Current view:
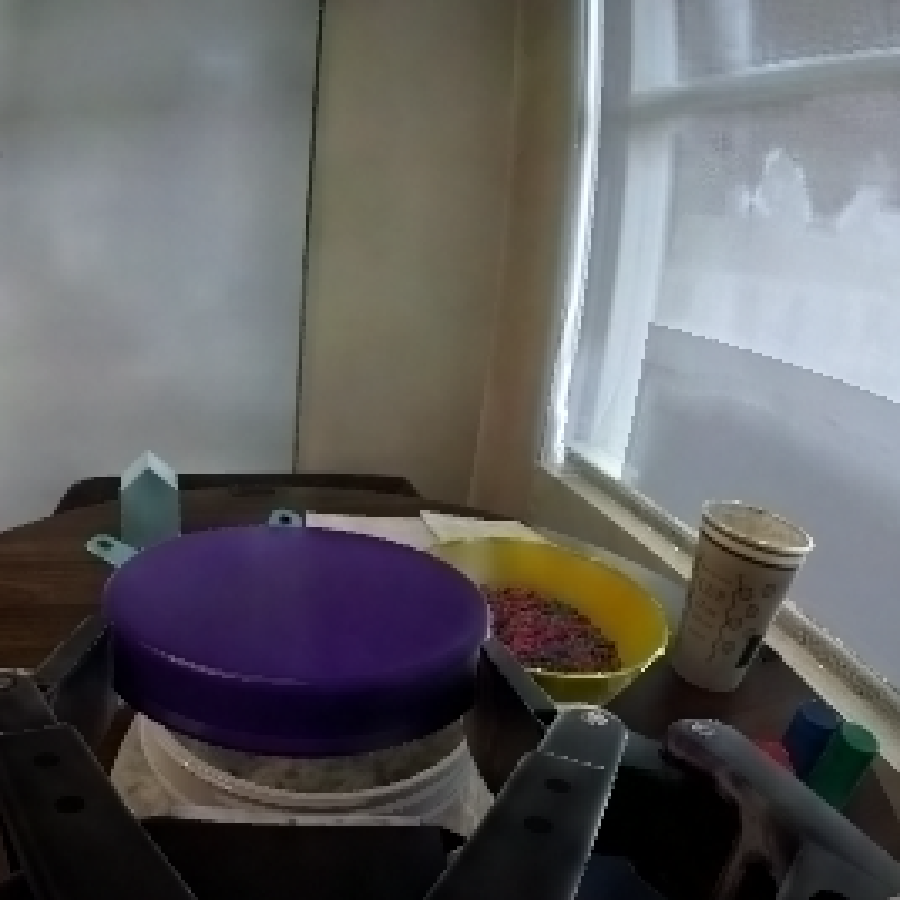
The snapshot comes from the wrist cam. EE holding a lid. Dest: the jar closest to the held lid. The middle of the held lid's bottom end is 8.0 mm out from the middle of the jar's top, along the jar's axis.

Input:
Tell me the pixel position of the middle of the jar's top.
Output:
(316, 668)
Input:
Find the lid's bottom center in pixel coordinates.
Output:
(294, 637)
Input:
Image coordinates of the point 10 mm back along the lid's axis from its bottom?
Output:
(297, 600)
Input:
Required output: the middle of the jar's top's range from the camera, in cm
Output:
16.1 cm
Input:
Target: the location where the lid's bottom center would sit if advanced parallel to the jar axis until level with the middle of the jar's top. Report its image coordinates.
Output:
(293, 664)
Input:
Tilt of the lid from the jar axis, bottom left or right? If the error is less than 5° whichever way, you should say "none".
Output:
none
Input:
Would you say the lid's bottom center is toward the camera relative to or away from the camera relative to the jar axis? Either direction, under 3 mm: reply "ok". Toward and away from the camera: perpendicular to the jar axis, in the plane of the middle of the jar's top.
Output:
ok
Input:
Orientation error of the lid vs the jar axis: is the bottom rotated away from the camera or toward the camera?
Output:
Toward
